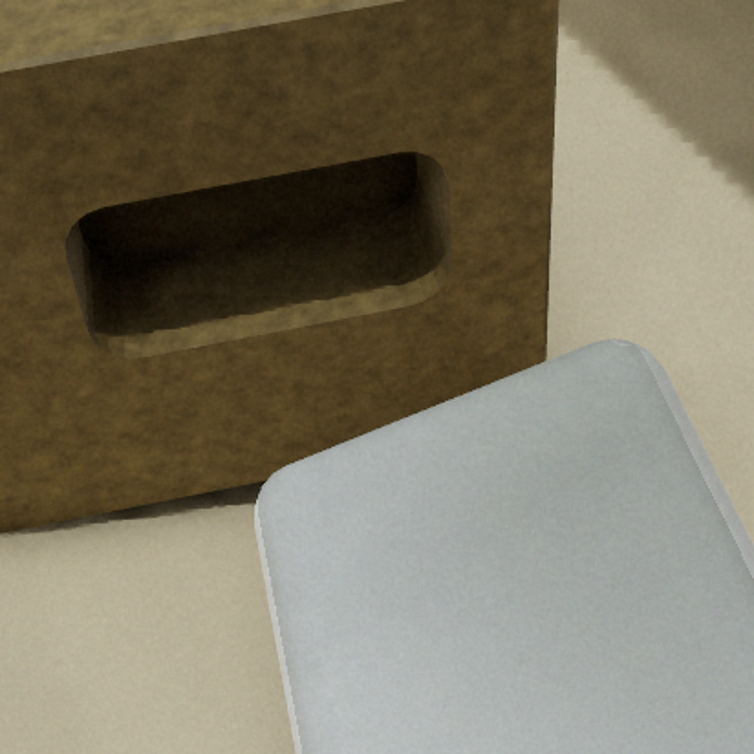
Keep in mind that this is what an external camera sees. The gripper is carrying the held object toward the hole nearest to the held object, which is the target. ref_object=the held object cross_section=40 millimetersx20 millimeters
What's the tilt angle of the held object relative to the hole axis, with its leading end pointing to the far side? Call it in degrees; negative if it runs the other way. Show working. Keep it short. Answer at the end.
If it were straight, the held object would be seen about 52° from end-on
It's seen about 55° from end-on
Its tail end leans 55 - 52 = 3° to the far side, so its leading end points to the near side
Final answer: -3
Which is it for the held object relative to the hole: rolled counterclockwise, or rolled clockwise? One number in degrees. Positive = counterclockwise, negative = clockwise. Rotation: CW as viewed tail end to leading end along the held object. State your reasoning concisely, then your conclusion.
Across its leading end, its midline runs from [284, 510] to [642, 368]
Matched to the hole, that would run from [270, 479] to [645, 402]
So it's rolled about 17° counterclockwise
Final answer: 17
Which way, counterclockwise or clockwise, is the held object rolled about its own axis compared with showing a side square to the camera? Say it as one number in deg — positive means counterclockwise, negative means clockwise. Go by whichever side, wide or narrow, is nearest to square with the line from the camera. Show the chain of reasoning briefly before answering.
Across its leading end, its midline runs from [284, 510] to [642, 368]
Square to the camera, that would run from [277, 499] to [646, 380]
So it's rolled about 7° counterclockwise
Final answer: 7
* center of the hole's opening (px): [265, 259]
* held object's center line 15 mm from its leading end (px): [505, 576]
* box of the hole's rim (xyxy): [54, 143, 452, 366]
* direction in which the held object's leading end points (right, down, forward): [-0.18, -0.68, 0.71]
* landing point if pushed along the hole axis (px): [387, 231]
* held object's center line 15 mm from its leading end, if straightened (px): [504, 570]
